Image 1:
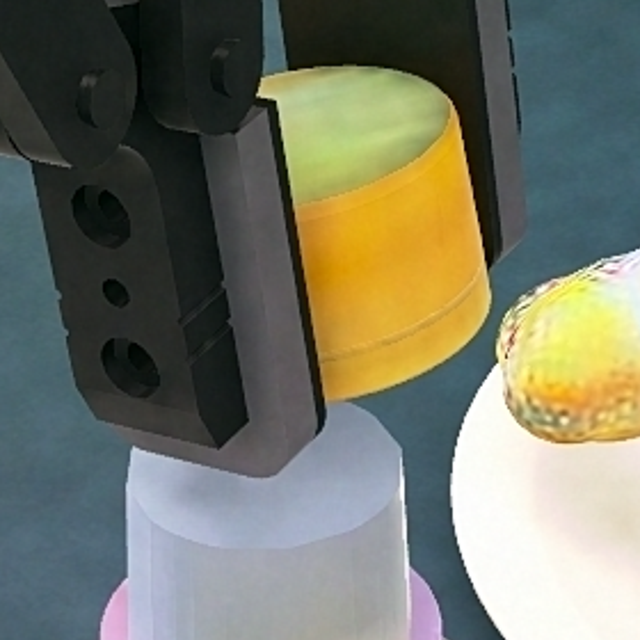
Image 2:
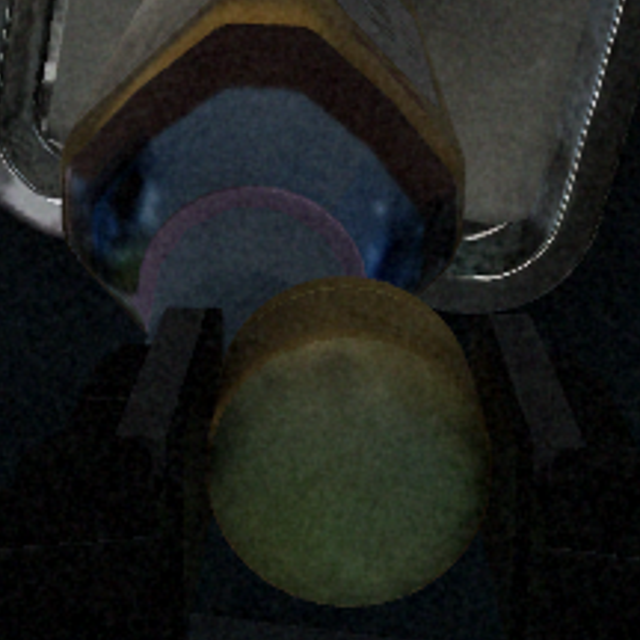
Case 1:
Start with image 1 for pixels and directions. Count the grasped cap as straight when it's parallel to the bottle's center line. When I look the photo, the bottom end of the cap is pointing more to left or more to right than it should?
right

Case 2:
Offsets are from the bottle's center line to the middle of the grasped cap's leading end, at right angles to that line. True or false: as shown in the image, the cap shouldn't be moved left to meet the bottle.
False

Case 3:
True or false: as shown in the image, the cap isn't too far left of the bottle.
True

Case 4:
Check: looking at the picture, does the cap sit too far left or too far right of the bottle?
Too far right

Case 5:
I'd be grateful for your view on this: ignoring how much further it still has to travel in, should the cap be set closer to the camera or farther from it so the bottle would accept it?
closer

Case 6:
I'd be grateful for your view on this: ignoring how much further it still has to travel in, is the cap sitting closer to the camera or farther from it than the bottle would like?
farther

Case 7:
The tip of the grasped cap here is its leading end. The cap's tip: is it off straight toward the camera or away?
Toward, by 5.3°.
